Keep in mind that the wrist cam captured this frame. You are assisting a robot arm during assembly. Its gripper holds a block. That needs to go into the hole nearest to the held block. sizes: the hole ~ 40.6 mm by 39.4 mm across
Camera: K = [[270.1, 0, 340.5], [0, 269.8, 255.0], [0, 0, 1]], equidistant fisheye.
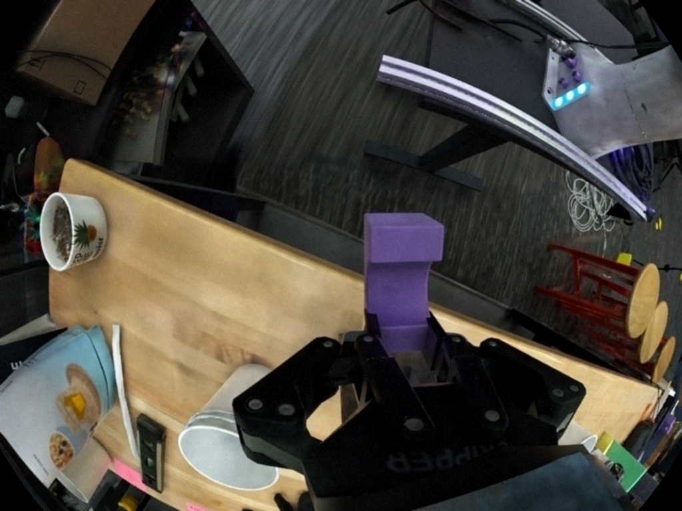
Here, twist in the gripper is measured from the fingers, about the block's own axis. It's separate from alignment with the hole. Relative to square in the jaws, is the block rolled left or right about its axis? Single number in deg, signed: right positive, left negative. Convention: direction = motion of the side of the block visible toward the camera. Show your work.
Across its leading end, its midline runs from (365, 336) to (422, 332)
Square in the fingers, that would run from (365, 335) to (422, 333)
So it's rolled about 2° right
So: 2

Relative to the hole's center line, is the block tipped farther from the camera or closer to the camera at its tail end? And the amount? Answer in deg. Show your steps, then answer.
If it were straight, the block would be seen about 65° from end-on
It's seen about 55° from end-on
Its tail end leans 65 - 55 = 10° closer to the camera, so its leading end points farther from the camera
So: closer, 10°

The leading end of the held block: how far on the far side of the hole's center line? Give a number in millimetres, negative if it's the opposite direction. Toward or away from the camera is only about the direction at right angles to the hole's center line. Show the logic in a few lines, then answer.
Leading end at (394, 334), hole at (389, 384)
Gap along the axis ≈ 30.1 mm
Pushed straight in, it lands at (392, 373)
Its miss has a component of 11.6 px farther from the camera
Scale that way ≈ 0.82 px/mm
Offset = 11.6 / 0.82 = 14.1 mm
So: 14.1

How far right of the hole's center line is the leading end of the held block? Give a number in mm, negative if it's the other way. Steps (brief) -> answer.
Leading end at (394, 334), hole at (389, 384)
Gap along the axis ≈ 30.1 mm
Pushed straight in, it lands at (392, 373)
Its miss has a component of 1.6 px right
Scale that way ≈ 1.49 px/mm
Offset = 1.6 / 1.49 = 1.1 mm
So: 1.1

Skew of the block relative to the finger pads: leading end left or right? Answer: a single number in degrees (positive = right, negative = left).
4

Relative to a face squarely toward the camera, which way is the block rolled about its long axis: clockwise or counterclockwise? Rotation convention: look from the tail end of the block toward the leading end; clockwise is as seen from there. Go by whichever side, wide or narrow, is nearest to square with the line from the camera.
counterclockwise
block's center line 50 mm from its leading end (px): (399, 261)
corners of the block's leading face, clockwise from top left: (363, 320), (415, 317), (430, 350), (368, 354)
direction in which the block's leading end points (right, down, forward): [0.03, 0.95, 0.31]
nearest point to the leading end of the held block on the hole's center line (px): (392, 344)
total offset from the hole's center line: 14.2 mm
